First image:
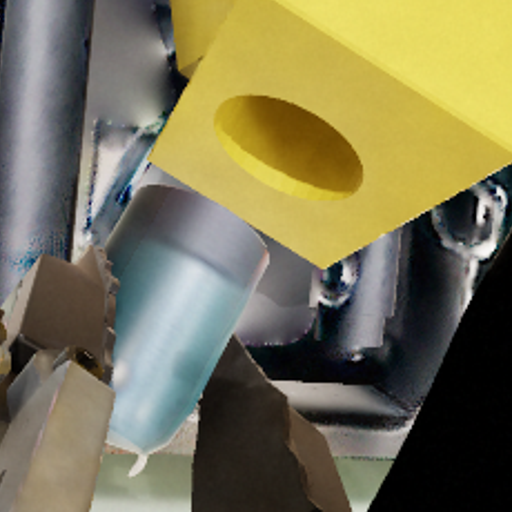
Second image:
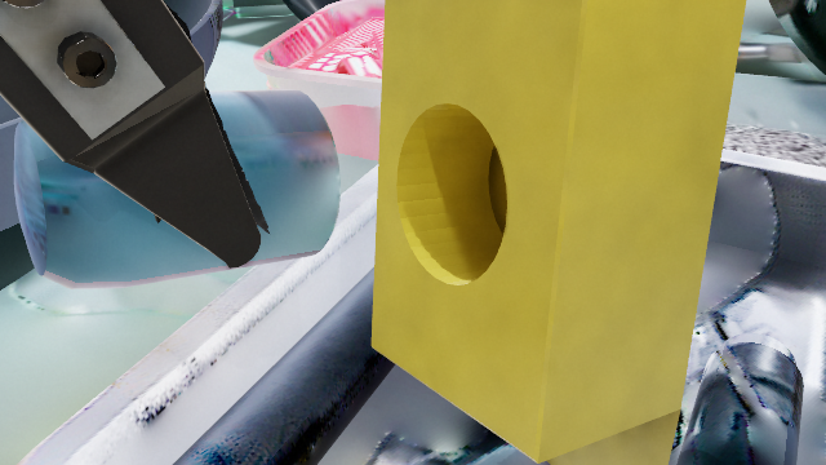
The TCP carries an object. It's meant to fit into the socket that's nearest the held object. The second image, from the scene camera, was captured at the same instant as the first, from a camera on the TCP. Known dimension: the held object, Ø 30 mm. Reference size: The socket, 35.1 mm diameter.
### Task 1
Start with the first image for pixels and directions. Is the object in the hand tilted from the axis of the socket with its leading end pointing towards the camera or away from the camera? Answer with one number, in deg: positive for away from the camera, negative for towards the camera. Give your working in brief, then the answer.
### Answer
Leading end at [201, 227]
30 mm back along its center line: [130, 357]
If it were straight, that would be at [128, 355]
The difference has a component of 0.8 px away from the camera
At about 1.11 px/mm, that's 0.8 / 1.11 = 0.7 mm
Its back end leans asin(0.7 / 30) = 1° that way, so its leading end points towards the camera
Final answer: -1
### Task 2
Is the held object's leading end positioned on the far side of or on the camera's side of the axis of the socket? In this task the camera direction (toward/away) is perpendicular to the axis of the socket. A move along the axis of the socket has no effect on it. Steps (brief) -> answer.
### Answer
The first image: leading end at [201, 227], socket at [285, 151]
The second image: leading end at [300, 173], socket at [446, 195]
Let g be the gap along the axis, d the offset away from the first image's camera, and s the offset to the right in the first image
s ≈ -7.4 mm
In the first image it looks 20.8 mm out along the axis: 0.86 g + 0.5 d + 0.01 s = 20.8
In the second image it looks -6.6 mm across the axis (down is positive): 0.99 d + 0.15 s = -6.6
Solving: g = 27.5 mm, d = -5.5 mm
Final answer: Camera's side
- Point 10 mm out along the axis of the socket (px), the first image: [265, 187]
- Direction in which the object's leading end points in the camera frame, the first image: [0.47, -0.83, 0.29]
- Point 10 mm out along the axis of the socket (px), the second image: [403, 199]
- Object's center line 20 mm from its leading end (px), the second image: [192, 184]
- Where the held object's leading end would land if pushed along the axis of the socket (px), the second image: [424, 164]
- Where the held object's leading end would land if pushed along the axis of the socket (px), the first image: [262, 122]
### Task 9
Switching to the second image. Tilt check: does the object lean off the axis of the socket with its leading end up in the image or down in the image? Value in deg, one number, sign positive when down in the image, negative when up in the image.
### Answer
-1
